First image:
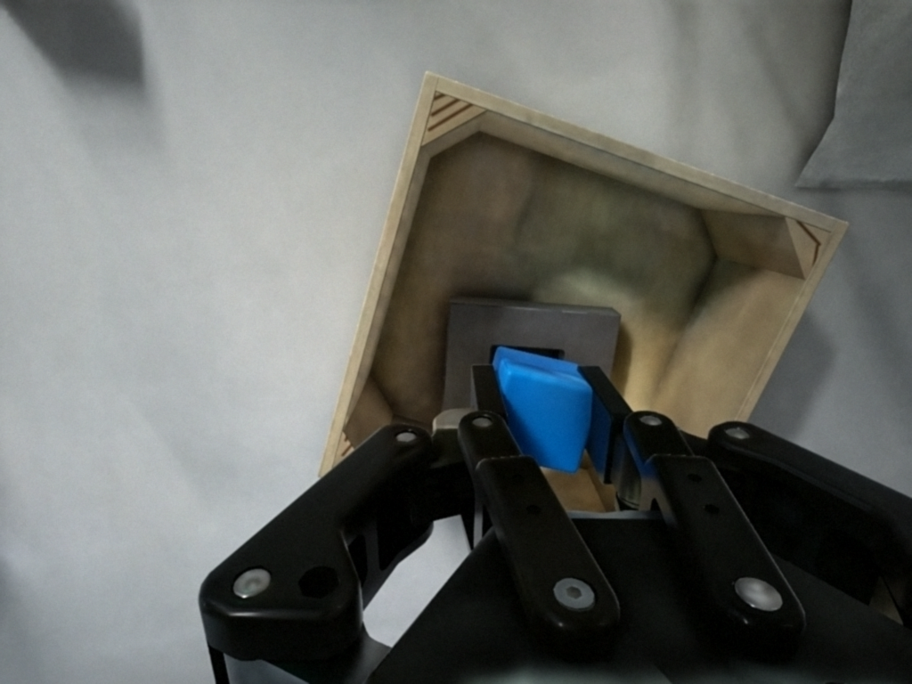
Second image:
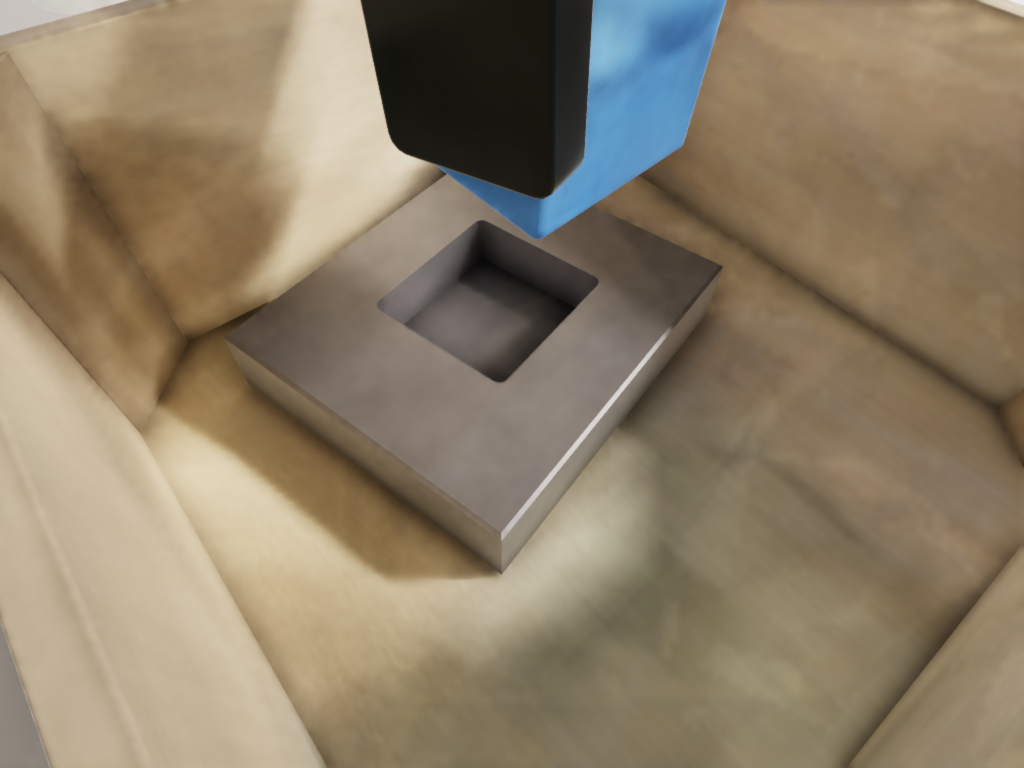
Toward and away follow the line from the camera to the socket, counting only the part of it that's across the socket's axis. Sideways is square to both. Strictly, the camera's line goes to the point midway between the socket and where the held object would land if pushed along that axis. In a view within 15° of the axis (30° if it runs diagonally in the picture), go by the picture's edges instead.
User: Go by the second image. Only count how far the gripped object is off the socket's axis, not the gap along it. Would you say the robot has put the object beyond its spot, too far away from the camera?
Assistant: No
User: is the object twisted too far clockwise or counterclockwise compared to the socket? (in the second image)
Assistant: clockwise
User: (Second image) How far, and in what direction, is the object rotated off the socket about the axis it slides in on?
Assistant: 9 degrees clockwise
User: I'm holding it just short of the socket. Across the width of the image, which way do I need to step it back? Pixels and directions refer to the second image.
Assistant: To the left.
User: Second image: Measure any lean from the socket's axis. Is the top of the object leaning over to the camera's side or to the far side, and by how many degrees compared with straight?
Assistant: To the camera's side, 3 degrees.
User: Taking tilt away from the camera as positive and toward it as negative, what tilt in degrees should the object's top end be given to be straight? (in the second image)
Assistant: +3°
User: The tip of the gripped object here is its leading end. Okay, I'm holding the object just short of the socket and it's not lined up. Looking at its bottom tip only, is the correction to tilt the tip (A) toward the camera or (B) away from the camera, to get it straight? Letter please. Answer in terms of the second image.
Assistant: A
